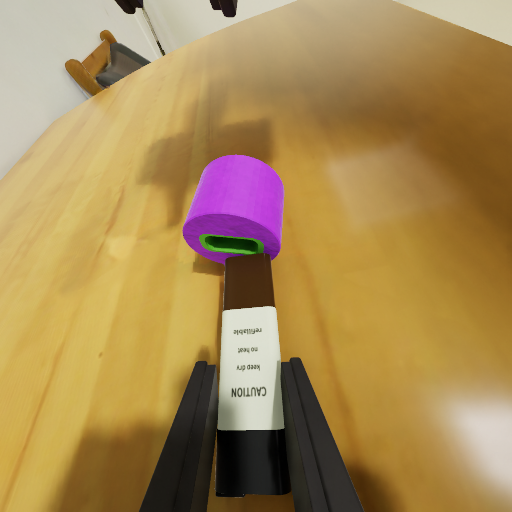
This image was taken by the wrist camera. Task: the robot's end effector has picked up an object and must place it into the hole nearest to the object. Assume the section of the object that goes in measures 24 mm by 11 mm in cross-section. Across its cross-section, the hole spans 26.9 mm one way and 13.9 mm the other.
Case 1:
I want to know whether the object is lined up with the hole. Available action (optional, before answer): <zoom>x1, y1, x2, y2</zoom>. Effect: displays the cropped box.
<zoom>90, 190, 400, 500</zoom>
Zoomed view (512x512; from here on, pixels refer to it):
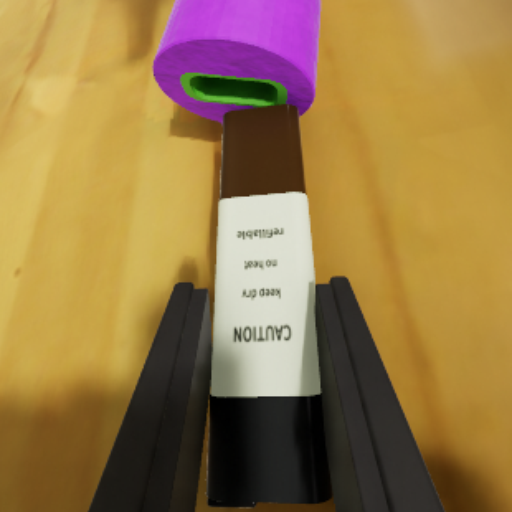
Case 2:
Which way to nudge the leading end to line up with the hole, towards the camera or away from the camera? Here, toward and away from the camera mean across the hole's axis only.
Towards
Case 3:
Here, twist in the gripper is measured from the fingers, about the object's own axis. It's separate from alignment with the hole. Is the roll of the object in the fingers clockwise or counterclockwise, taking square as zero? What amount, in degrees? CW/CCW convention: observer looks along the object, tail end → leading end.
12° counterclockwise
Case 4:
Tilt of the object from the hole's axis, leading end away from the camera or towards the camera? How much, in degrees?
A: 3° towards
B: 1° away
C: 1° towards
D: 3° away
D
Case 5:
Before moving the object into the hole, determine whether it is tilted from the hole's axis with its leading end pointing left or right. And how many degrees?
9° left
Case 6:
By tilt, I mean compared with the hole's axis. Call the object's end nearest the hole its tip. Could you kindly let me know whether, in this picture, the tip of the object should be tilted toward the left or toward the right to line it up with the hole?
The tip should be tilted toward the right.
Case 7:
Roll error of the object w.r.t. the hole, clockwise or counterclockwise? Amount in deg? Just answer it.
10° counterclockwise
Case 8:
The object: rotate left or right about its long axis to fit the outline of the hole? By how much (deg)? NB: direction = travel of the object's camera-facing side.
10° right
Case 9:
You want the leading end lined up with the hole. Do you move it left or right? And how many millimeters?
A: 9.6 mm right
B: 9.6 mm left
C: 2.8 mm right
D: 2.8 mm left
B
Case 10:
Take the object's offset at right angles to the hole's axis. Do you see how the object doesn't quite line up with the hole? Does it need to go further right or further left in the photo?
It needs to go further left.
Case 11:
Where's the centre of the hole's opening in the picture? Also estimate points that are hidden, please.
(234, 91)
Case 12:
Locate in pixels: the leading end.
(261, 115)
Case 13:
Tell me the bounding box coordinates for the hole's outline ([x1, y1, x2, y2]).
[189, 76, 278, 105]
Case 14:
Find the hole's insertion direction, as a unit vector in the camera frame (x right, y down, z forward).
[0.11, -0.87, 0.47]
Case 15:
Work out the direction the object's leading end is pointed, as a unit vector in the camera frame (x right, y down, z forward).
[-0.04, -0.86, 0.51]
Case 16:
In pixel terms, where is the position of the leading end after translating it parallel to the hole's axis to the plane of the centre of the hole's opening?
(262, 105)
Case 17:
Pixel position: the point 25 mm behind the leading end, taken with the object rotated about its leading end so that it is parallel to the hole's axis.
(249, 194)
